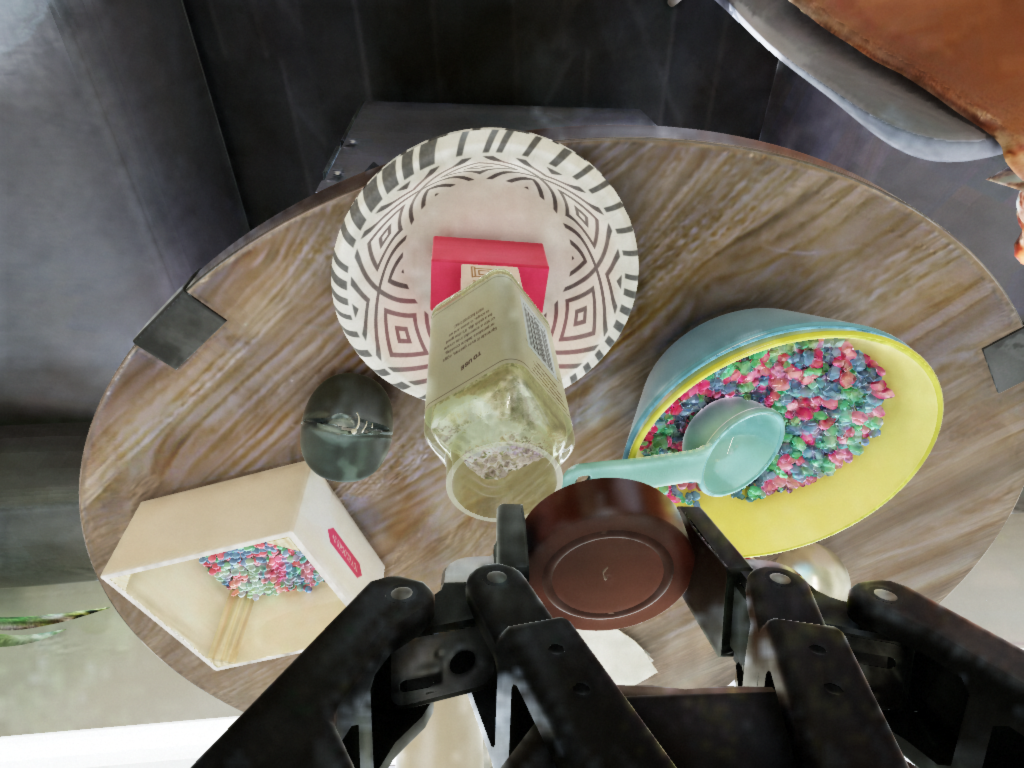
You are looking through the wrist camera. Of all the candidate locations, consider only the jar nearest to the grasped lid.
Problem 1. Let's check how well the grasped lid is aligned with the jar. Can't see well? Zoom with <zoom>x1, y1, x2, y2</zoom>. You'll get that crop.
<zoom>350, 210, 860, 720</zoom>
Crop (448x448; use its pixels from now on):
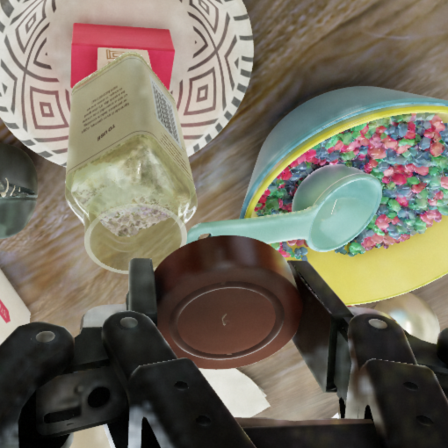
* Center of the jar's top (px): [136, 240]
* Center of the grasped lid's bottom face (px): [219, 289]
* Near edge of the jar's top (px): [128, 203]
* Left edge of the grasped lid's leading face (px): [146, 298]
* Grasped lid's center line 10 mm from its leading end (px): [224, 316]
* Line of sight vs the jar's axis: 48 degrees
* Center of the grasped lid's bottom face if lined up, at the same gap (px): [142, 319]
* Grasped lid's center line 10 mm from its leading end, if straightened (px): [226, 317]
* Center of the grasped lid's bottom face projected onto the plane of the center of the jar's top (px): [201, 212]
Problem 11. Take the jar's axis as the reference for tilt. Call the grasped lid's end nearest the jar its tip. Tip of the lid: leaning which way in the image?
Right
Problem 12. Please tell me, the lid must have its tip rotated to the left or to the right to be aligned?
To the left.
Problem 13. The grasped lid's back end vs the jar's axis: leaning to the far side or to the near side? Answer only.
Near side
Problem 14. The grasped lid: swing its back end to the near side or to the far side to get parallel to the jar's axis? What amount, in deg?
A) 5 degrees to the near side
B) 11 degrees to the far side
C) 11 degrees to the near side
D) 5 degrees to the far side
D
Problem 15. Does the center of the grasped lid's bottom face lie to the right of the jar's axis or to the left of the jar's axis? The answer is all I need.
Right
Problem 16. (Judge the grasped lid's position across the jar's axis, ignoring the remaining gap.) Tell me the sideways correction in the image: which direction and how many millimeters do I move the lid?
Left, 25.4 mm
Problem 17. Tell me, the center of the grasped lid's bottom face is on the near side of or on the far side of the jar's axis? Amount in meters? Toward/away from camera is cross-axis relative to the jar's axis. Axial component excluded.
0.0097 m to the near side
